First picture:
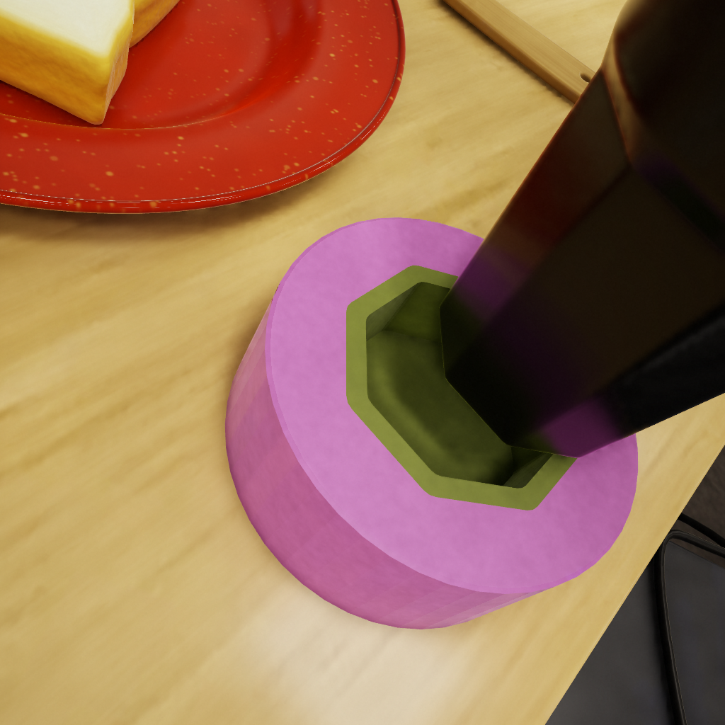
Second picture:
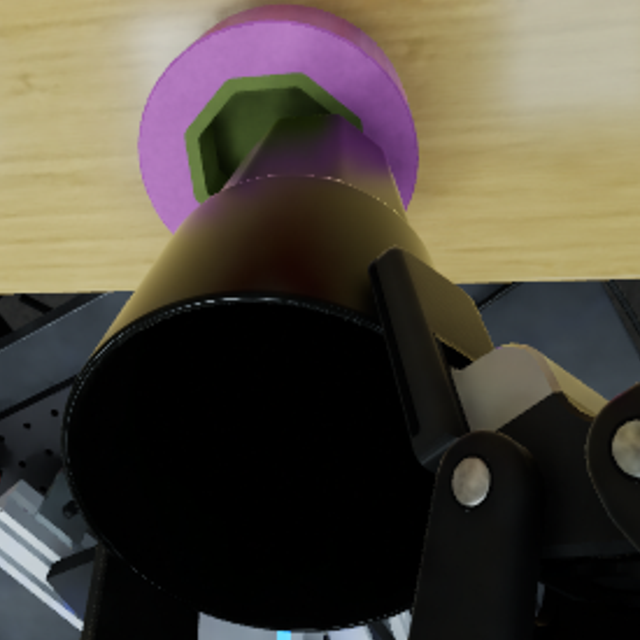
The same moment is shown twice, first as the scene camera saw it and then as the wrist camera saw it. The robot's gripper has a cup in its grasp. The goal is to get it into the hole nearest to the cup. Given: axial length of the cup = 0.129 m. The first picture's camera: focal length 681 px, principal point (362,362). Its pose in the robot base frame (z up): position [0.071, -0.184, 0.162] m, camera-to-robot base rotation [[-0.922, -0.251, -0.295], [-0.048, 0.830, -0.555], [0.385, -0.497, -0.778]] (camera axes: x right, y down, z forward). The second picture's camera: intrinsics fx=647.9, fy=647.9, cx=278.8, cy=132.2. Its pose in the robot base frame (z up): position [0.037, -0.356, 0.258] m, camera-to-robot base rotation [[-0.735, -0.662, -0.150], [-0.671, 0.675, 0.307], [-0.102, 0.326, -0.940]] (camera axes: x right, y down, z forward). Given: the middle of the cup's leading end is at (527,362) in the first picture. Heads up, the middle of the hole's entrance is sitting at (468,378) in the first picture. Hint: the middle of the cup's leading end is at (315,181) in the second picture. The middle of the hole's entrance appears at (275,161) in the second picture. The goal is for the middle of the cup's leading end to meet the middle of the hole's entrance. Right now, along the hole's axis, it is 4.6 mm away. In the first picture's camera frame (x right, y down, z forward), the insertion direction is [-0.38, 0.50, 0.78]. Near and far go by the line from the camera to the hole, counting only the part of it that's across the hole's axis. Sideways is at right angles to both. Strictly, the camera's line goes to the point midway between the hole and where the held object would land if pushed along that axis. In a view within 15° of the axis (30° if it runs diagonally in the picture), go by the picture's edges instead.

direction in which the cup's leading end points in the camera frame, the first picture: [-0.38, 0.49, 0.79]
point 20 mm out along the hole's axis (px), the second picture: (268,183)
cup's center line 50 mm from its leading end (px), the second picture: (305,251)
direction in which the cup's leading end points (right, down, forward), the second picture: [0.11, -0.33, 0.94]
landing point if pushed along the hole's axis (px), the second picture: (316,176)
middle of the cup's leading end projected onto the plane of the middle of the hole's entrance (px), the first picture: (517,371)
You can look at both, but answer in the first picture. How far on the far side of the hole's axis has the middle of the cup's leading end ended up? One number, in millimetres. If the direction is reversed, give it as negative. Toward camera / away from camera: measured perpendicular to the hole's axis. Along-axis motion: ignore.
14.4
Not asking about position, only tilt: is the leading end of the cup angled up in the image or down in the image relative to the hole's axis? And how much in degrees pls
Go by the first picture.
up, 0.3°
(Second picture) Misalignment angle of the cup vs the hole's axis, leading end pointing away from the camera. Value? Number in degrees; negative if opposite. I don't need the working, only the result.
-0.5
